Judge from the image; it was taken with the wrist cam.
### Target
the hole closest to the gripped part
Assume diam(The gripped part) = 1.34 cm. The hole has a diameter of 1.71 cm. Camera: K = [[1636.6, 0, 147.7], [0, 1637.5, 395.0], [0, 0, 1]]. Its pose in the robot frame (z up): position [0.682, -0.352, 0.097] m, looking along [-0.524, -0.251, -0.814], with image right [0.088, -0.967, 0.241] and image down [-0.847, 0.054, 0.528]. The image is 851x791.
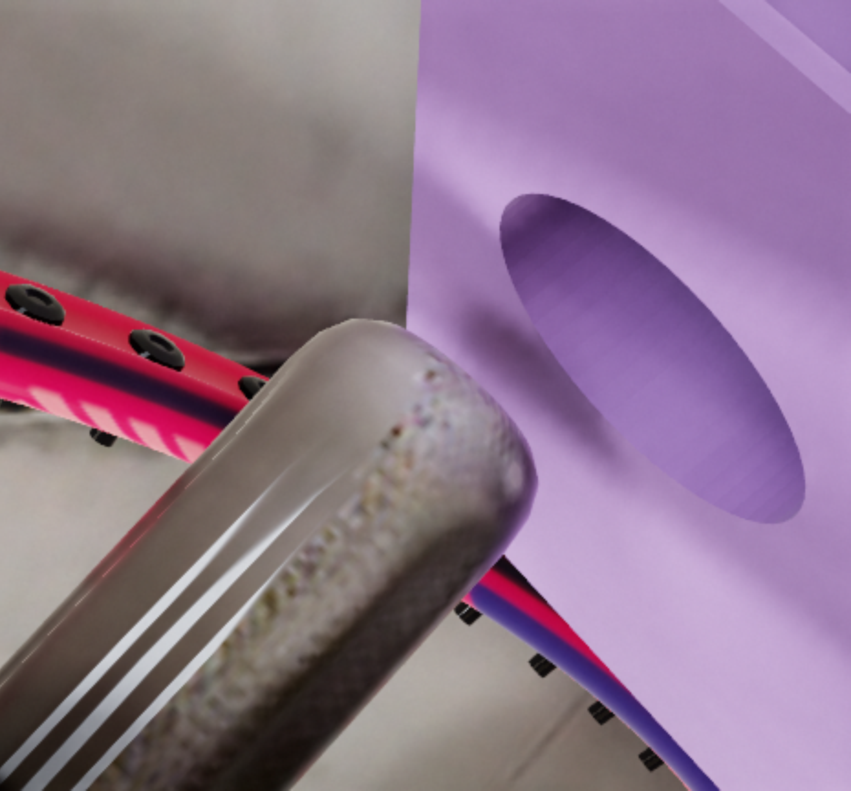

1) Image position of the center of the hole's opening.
(642, 361)
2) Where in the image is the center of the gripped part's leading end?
(454, 389)
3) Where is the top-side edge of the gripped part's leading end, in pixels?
(358, 303)
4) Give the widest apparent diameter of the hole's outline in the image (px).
425 px
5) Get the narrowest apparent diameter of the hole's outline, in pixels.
150 px
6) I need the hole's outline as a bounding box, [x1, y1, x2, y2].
[500, 193, 804, 524]
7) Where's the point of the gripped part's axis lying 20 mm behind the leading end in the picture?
(164, 705)
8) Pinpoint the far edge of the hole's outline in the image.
(587, 398)
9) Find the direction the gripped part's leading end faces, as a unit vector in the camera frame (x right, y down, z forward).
[0.68, -0.72, 0.11]
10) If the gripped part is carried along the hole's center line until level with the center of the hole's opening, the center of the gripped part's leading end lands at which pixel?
(523, 334)
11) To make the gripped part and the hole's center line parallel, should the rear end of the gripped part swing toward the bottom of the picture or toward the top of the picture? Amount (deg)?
Up, 8°
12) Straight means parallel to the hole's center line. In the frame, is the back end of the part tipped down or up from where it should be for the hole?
down
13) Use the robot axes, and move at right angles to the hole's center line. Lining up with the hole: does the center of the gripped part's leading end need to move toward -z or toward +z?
+z
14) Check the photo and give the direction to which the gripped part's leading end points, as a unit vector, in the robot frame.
[0.61, -0.73, -0.31]
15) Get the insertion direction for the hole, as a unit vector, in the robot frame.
[0.53, -0.82, -0.23]
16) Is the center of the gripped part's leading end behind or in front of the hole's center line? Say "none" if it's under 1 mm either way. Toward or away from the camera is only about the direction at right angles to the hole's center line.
Behind
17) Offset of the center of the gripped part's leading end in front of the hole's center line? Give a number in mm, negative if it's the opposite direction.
-10
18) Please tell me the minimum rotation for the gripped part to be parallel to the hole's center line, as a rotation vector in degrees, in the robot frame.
[-5, -1, -7]
